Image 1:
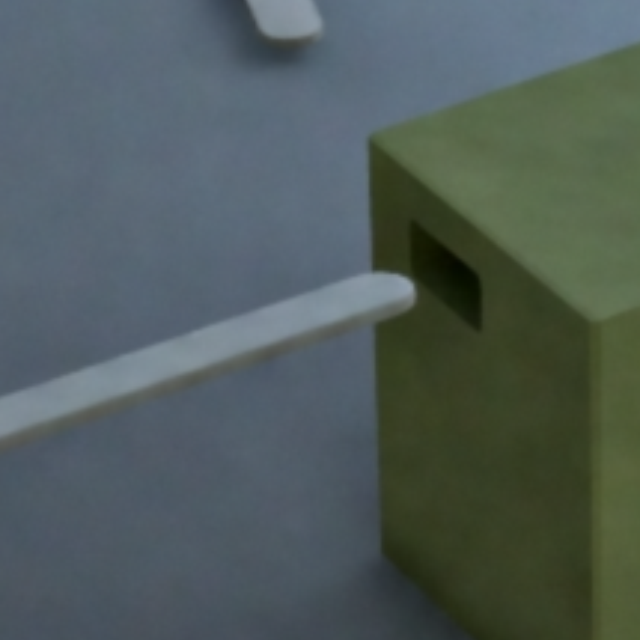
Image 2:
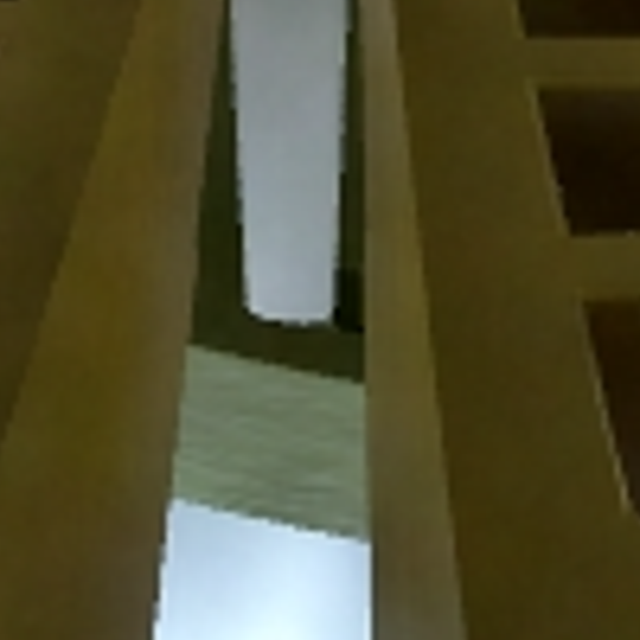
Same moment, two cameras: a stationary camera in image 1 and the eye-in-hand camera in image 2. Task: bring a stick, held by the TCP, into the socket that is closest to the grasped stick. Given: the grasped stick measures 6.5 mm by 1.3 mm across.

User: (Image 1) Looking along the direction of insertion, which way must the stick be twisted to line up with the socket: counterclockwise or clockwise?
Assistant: clockwise
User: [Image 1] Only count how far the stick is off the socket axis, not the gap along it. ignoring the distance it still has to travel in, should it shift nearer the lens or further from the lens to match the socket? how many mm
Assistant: further from the lens, 7.9 mm
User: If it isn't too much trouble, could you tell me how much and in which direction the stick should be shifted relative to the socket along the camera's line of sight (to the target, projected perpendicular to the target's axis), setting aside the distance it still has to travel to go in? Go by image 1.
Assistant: 7.9 mm away from the camera
